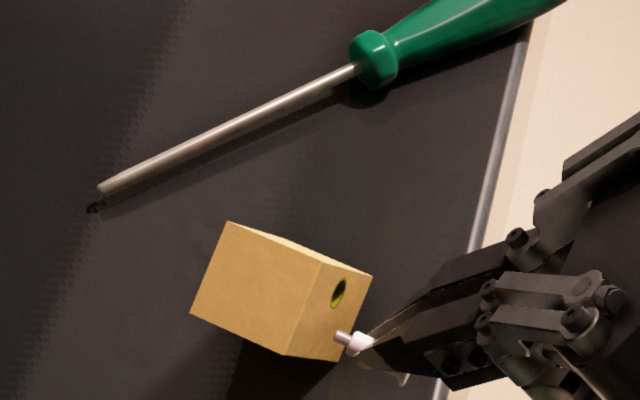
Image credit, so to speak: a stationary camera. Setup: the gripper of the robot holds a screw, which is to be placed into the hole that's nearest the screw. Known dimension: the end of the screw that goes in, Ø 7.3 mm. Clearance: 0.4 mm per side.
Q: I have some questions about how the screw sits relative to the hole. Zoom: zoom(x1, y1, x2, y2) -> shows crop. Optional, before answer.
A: zoom(260, 220, 440, 400)
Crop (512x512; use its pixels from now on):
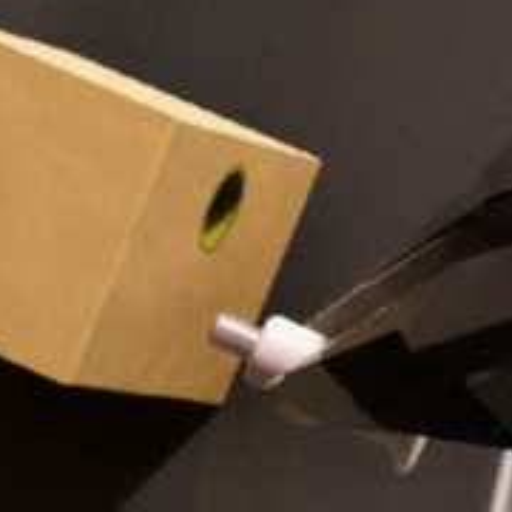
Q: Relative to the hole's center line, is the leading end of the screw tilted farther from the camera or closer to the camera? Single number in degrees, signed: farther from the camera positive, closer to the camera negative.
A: -12.6
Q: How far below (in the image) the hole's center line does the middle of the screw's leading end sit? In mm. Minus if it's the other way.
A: 11
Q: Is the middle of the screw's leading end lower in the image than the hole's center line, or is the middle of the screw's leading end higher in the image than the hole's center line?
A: lower
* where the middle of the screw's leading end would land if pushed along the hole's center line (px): (176, 310)
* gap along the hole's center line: 4 mm
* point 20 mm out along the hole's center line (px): (400, 285)
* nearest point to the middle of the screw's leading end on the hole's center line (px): (258, 223)
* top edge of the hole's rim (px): (239, 171)
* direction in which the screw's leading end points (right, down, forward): [-0.91, -0.40, 0.14]
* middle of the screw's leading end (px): (211, 326)
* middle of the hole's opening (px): (223, 208)
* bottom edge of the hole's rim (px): (206, 245)
